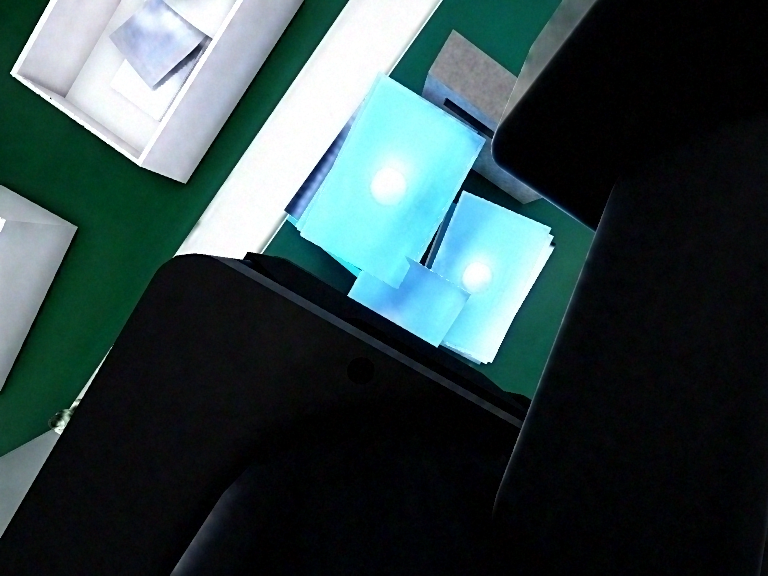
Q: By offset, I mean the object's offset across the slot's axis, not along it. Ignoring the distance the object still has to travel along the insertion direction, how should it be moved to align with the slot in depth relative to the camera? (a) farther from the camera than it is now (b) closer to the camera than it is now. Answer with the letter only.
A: b
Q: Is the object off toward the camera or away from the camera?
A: away from the camera
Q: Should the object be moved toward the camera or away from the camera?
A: toward the camera
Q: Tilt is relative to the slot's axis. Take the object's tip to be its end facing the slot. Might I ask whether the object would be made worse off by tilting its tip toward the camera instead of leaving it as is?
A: Yes
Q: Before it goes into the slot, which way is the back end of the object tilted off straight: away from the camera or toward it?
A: The back end is tilted 2° away from the camera.
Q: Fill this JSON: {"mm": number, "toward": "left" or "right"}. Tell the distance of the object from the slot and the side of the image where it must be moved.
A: {"mm": 5.7, "toward": "left"}
